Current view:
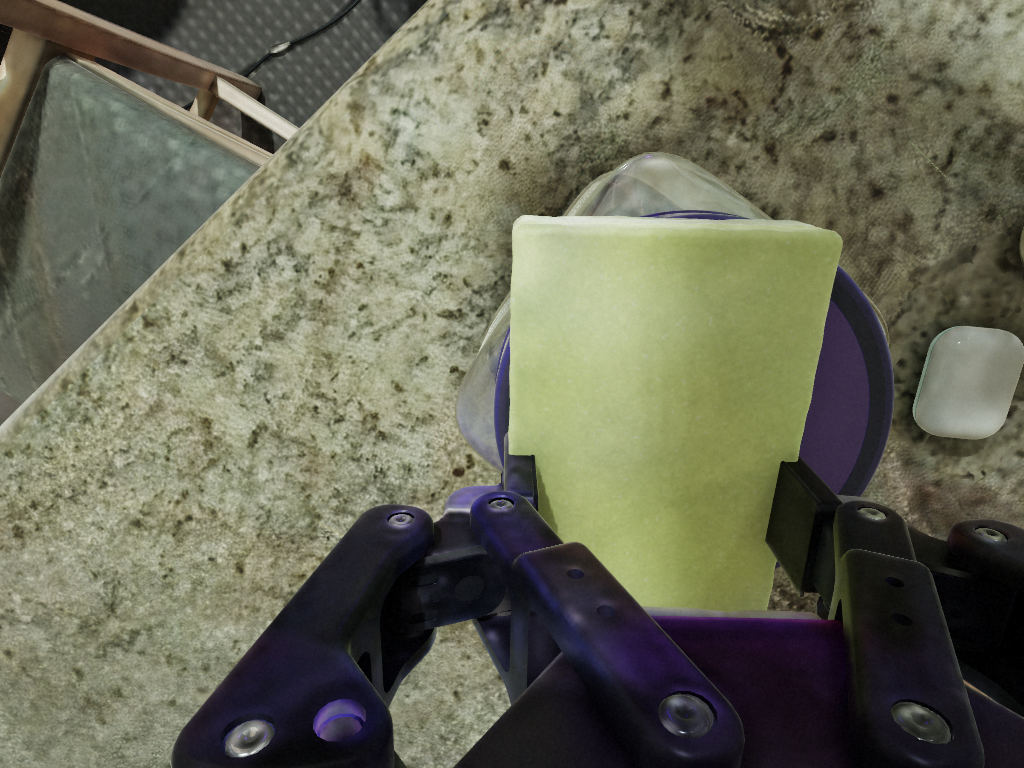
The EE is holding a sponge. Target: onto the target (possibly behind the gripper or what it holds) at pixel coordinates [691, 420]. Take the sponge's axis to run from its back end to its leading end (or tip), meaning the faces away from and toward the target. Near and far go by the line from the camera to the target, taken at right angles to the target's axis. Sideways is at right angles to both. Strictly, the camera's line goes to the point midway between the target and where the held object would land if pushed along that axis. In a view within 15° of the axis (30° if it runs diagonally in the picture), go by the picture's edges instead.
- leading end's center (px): (637, 436)
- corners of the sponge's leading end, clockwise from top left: (512, 213), (805, 218), (734, 611), (507, 605)
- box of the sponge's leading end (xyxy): [507, 213, 805, 611]
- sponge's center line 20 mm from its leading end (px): (651, 473)
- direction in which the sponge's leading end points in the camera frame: [0.02, -0.37, 0.93]
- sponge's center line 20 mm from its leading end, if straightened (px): (649, 466)
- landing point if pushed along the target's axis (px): (631, 421)
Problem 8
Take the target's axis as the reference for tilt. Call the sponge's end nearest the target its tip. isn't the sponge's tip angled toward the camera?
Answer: yes
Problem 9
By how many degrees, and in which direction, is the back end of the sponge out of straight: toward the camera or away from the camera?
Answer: 6°, away from the camera
